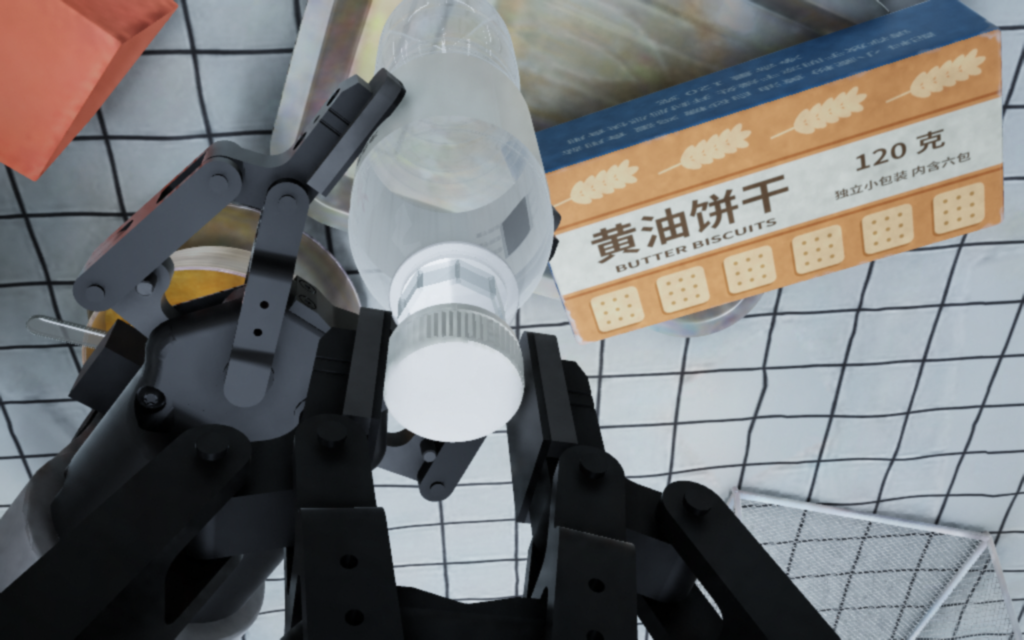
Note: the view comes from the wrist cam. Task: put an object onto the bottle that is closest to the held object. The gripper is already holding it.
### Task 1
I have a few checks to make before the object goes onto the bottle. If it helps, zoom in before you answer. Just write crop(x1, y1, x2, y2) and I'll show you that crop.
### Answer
crop(320, 230, 530, 440)
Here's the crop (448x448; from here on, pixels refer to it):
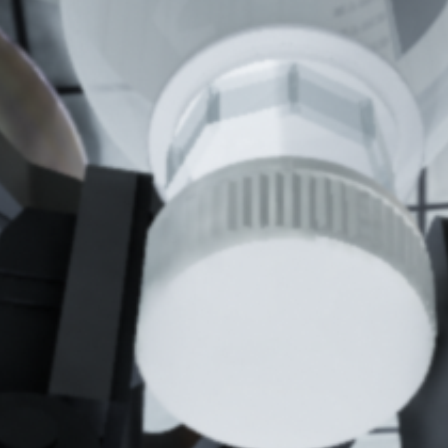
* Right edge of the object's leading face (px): [428, 267]
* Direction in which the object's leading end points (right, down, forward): [-0.06, -0.60, 0.80]
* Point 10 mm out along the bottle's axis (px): [283, 258]
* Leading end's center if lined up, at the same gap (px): [283, 258]
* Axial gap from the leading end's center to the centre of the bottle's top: 9.9 mm
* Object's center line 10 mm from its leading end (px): [285, 336]

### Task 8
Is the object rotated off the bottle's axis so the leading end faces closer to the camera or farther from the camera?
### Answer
Closer

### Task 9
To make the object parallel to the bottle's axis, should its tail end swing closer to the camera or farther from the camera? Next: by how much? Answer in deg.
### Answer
3° closer
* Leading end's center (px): [284, 270]
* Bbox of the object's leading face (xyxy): [139, 153, 428, 377]
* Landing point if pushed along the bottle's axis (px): [283, 214]
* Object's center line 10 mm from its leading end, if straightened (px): [286, 331]

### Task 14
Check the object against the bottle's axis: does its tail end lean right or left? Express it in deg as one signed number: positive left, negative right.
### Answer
1
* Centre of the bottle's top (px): [281, 203]

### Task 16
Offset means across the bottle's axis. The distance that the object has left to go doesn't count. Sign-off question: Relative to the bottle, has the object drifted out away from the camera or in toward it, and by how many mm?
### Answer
Out away from the camera, 1.5 mm
